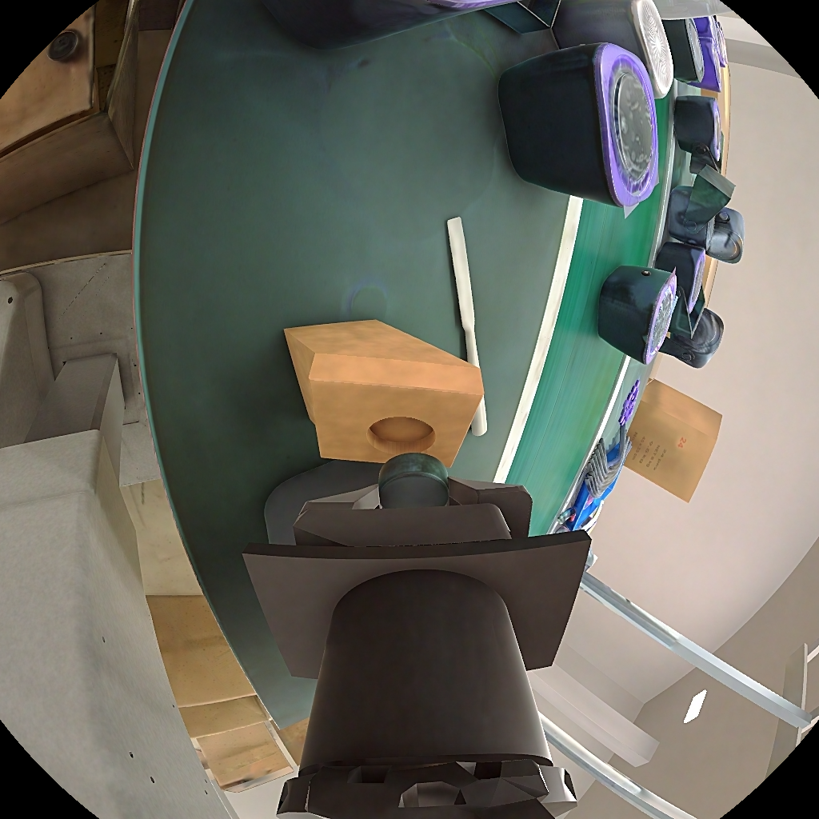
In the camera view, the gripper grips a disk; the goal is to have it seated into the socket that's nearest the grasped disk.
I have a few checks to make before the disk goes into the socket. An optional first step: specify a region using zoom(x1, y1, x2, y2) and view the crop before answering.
zoom(330, 380, 510, 560)
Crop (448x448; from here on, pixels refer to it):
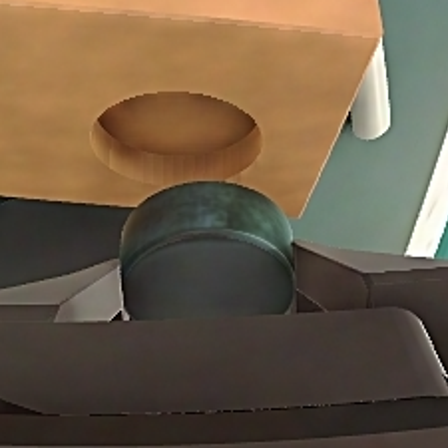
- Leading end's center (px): [206, 242]
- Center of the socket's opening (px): [176, 143]
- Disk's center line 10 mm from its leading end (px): [207, 275]
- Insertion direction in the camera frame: [0.01, -0.79, 0.61]
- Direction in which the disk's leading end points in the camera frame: [-0.01, -0.58, 0.81]
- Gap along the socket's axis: 23 mm
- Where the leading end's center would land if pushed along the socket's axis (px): [207, 156]
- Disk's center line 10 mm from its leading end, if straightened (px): [206, 282]
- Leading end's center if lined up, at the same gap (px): [173, 230]

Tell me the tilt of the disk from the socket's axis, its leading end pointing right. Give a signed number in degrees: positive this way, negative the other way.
-1

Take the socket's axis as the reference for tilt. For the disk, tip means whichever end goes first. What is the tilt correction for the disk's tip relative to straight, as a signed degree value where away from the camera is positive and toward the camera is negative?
-16°

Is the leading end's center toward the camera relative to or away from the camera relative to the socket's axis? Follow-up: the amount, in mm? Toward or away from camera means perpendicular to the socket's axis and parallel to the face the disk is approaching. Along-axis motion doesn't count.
Away, 5 mm
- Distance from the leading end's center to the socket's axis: 9 mm
